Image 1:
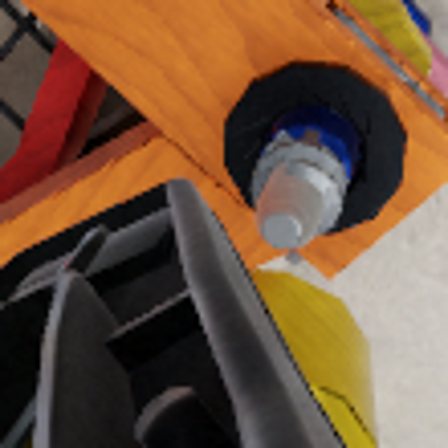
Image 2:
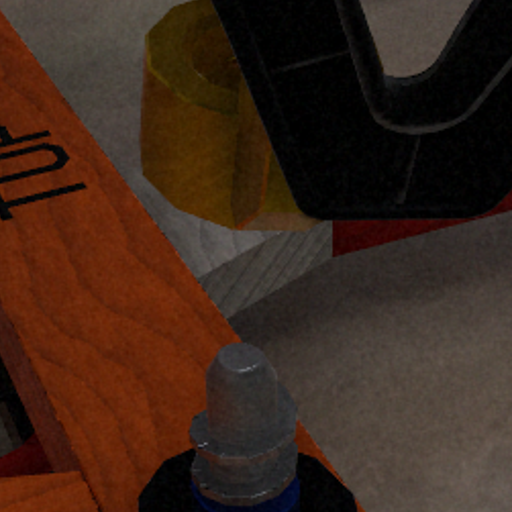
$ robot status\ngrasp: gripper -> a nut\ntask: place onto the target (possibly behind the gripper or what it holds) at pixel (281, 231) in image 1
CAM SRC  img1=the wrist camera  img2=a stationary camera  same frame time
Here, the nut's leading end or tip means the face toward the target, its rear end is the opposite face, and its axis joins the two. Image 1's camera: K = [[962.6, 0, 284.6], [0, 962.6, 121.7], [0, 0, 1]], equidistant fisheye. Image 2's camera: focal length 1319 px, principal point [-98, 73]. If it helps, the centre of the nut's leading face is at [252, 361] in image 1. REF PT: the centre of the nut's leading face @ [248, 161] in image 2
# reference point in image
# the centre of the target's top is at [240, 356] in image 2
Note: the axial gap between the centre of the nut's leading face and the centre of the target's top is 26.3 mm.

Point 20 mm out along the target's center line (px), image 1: [246, 322]
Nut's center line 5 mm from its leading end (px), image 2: [253, 123]
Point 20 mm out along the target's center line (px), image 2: [234, 207]
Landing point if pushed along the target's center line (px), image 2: [255, 361]
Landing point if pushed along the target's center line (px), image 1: [297, 234]
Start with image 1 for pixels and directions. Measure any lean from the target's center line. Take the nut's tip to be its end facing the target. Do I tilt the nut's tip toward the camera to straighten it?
No.
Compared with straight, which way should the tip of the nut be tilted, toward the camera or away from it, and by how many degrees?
Away from the camera, 2°
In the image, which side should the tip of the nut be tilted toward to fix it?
Right
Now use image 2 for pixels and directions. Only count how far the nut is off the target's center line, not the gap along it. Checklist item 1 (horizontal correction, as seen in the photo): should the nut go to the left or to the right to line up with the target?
Left
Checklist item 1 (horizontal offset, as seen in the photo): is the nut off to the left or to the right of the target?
Right
